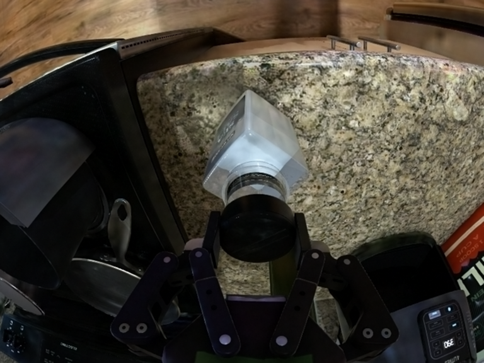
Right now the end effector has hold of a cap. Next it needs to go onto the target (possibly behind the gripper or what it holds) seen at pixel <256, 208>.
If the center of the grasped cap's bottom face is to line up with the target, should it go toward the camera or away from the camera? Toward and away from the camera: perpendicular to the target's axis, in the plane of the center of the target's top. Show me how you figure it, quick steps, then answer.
Leading end at x=257, y=221, target at x=256, y=208
Gap along the axis ≈ 11.2 mm
Pushed straight on, it lands at x=257, y=211
Its miss has a component of 3.0 px away from the camera
Scale that way ≈ 0.95 px/mm
Offset = 3.0 / 0.95 = 3.2 mm
Answer: toward
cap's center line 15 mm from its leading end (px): x=257, y=236
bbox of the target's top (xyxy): [224, 182, 287, 229]
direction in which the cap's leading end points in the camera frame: [0.04, -0.60, 0.80]
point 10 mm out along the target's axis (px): x=256, y=217
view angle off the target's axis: 43°
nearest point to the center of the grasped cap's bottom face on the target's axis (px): x=256, y=218
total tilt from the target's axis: 1°
